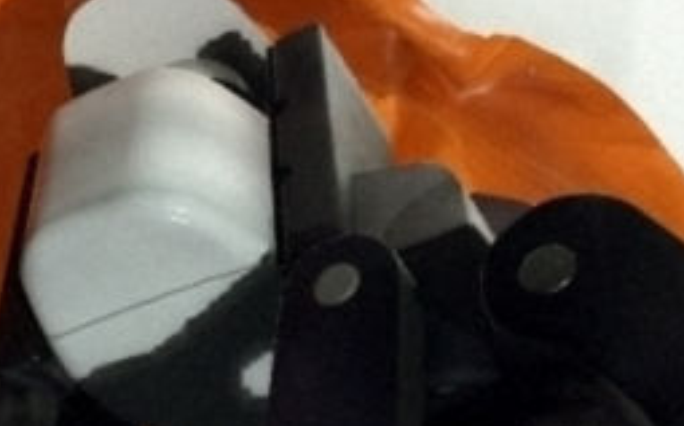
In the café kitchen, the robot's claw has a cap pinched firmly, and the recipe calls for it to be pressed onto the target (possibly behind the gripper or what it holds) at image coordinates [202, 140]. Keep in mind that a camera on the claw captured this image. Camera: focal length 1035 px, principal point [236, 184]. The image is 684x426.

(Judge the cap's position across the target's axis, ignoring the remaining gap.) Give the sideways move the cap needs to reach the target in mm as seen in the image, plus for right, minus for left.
+2.7 mm
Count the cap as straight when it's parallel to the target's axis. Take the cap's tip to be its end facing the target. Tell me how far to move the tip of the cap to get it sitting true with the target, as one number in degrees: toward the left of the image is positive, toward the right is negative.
13°
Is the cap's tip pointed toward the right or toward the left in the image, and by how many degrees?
Toward the right, 13°
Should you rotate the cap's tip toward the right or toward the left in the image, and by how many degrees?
Toward the left, 13°
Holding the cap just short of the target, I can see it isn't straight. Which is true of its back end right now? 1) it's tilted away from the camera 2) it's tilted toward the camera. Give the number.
1
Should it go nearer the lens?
Yes
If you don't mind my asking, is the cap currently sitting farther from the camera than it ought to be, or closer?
farther
